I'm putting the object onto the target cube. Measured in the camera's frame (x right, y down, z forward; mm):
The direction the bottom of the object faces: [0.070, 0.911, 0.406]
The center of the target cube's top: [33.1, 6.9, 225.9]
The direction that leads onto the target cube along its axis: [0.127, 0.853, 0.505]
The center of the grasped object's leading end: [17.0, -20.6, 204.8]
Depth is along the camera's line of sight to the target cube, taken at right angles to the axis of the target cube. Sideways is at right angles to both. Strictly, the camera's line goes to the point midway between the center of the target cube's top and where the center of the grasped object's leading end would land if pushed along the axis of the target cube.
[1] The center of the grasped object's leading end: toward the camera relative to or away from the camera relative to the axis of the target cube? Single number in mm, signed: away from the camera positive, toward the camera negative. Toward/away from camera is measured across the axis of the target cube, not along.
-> -5

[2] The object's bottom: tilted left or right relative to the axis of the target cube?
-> Left

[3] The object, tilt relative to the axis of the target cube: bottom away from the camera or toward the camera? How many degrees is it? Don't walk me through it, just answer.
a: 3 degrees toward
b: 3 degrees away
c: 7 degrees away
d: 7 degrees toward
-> d

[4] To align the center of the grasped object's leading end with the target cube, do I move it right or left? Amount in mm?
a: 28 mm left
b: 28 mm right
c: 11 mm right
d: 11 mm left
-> c
